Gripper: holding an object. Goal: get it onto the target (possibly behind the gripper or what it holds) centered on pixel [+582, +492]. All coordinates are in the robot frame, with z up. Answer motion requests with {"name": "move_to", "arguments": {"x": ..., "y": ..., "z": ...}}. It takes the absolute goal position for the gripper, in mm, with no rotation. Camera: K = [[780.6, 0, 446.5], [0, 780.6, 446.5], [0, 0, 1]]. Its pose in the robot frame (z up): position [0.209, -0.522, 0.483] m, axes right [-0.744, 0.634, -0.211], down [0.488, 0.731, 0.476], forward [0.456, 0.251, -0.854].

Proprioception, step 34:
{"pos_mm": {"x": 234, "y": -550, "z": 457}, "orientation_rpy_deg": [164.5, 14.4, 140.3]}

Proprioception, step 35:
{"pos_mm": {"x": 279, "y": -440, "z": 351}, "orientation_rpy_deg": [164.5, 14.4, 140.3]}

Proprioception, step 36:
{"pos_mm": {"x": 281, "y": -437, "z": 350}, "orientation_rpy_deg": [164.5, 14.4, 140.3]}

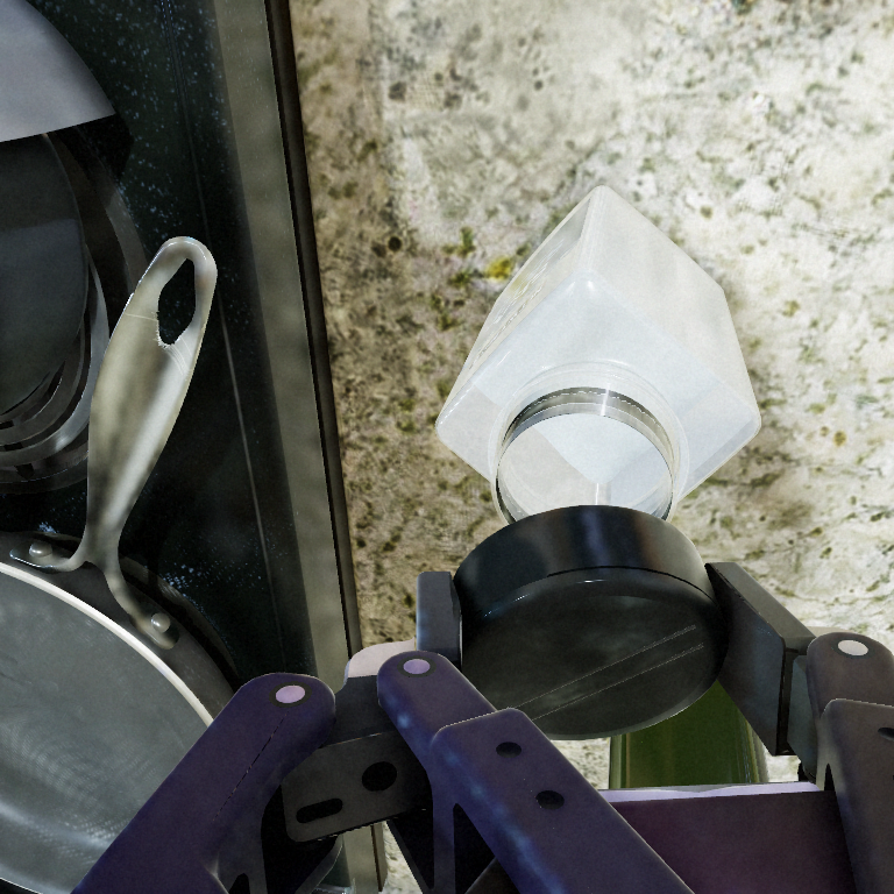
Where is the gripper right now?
{"x": 281, "y": -437, "z": 350}
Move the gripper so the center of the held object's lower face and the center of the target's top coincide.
{"name": "move_to", "arguments": {"x": 282, "y": -437, "z": 308}}
